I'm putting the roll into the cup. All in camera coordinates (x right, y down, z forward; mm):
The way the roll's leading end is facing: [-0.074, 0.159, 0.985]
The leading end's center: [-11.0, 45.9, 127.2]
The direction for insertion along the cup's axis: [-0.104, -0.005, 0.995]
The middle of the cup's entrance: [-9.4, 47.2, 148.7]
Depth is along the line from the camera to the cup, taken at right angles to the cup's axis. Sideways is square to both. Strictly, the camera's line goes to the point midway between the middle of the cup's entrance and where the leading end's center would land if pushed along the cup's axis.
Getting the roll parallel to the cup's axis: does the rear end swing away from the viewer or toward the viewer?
away
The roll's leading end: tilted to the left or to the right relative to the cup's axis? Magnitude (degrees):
right, 1 degree
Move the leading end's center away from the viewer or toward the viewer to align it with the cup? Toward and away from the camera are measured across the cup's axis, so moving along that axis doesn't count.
away
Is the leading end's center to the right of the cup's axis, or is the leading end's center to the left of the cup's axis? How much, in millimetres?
left, 4 mm
